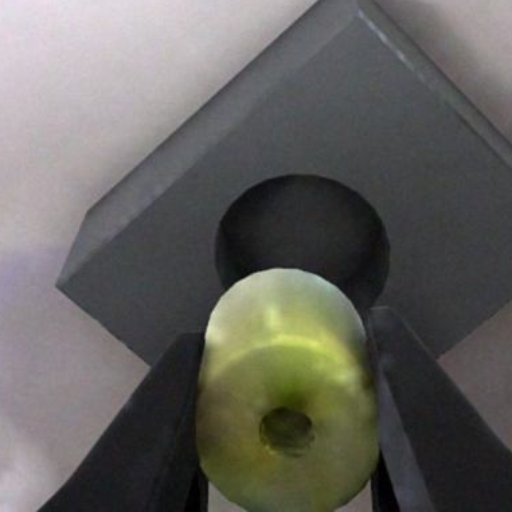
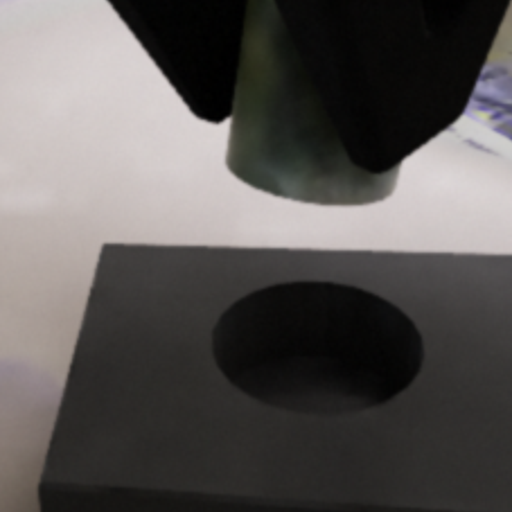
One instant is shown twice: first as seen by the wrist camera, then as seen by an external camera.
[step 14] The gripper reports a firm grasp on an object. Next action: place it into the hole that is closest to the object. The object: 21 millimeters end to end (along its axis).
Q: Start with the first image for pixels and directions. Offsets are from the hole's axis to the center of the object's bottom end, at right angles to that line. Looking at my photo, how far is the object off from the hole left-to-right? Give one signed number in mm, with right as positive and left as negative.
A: -2 mm
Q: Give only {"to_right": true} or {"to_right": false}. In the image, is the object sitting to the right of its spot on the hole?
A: {"to_right": false}
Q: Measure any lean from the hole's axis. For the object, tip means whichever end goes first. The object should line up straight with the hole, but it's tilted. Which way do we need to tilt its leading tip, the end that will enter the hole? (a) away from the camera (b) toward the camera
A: b
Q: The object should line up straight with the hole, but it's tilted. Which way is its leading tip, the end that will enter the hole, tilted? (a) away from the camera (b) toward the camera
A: a
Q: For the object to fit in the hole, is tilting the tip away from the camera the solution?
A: No
